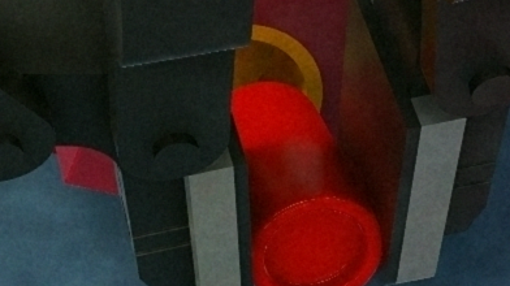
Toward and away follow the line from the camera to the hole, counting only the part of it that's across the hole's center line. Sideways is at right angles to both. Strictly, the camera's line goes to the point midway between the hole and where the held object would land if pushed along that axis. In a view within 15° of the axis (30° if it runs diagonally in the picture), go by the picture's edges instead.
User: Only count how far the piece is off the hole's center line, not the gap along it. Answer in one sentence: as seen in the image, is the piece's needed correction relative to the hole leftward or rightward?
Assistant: Its needed correction is leftward.

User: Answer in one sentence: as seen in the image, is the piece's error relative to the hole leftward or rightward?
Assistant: Its error is rightward.

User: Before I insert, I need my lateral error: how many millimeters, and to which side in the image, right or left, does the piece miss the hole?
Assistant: 1.9 mm, right

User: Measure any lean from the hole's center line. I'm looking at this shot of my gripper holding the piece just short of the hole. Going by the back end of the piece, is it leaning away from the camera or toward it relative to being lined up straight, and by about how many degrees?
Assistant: Toward the camera, 2.3°
